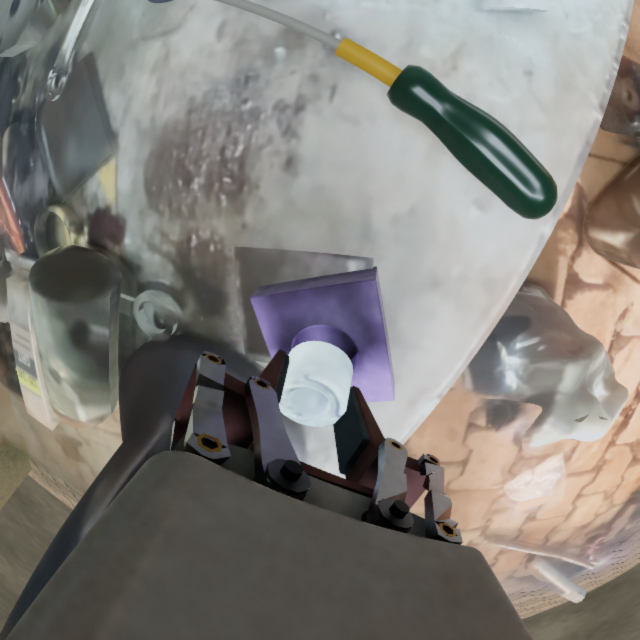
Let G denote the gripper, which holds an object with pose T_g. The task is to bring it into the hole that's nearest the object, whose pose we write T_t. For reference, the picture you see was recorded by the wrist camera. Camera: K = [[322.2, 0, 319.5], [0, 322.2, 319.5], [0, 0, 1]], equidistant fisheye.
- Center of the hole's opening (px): [324, 354]
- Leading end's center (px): [319, 367]
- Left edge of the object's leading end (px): [287, 358]
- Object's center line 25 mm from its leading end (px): [310, 400]
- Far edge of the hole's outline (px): [316, 379]
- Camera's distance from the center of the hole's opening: 19.2 cm
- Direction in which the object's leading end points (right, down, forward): [0.19, -0.54, 0.82]
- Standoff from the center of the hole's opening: 12.6 mm
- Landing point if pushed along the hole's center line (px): [323, 355]
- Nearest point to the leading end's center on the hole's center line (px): [320, 367]
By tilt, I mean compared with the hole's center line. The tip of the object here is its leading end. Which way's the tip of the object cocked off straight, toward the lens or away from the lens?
Toward
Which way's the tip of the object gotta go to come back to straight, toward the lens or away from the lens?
Away
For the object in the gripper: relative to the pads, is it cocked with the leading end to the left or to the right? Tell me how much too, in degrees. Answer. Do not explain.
Right, 0.1°
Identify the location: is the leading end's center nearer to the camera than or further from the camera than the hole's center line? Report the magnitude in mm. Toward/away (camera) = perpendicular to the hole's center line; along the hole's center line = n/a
Further, 0.6 mm
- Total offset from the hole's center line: 0.6 mm
